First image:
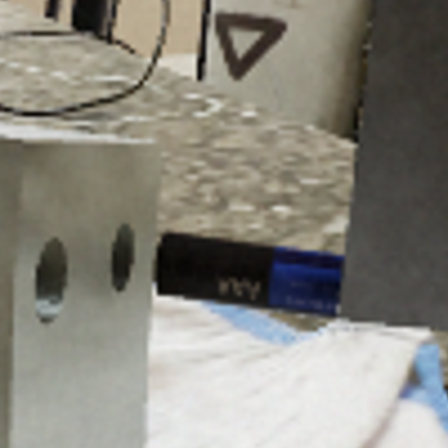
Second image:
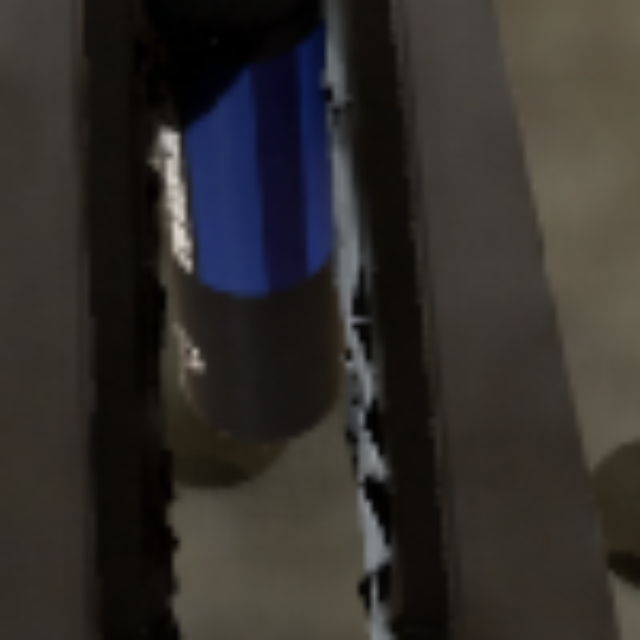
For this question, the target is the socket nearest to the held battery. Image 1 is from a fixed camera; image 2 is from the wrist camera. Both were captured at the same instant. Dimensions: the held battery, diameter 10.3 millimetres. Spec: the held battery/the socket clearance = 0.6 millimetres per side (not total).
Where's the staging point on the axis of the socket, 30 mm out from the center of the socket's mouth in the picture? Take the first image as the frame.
(306, 280)
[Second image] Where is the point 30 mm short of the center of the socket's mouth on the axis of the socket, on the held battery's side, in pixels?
(231, 172)
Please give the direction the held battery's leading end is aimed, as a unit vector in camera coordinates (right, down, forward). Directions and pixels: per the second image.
[0.03, 0.58, 0.81]
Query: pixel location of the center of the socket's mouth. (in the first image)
(122, 257)
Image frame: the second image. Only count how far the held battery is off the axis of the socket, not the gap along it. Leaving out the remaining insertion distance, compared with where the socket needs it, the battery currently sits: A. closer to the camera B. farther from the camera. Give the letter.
A
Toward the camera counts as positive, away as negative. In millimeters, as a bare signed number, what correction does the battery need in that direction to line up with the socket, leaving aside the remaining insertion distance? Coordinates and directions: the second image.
-1.0
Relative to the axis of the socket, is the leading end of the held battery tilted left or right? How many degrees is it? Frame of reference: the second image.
Right, 6°
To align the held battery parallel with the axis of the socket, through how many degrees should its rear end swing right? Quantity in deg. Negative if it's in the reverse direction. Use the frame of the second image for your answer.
6
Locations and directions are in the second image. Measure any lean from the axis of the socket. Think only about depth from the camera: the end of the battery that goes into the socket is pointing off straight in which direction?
Toward the camera
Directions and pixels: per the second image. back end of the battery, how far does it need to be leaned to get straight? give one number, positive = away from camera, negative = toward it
-3°
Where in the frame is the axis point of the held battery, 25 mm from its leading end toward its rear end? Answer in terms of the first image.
(316, 284)
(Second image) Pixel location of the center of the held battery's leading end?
(264, 381)
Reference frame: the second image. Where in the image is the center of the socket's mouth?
(207, 410)
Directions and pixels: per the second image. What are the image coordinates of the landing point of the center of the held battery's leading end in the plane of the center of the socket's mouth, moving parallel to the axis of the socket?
(258, 430)
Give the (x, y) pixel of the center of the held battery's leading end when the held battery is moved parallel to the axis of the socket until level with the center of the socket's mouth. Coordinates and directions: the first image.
(116, 256)
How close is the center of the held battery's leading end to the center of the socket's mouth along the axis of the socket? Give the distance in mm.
6.9 mm
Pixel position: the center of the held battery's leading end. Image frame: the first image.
(157, 262)
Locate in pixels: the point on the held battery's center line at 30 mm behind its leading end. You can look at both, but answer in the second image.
(243, 101)
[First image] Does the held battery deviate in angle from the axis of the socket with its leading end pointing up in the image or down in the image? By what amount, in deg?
Up, 1°
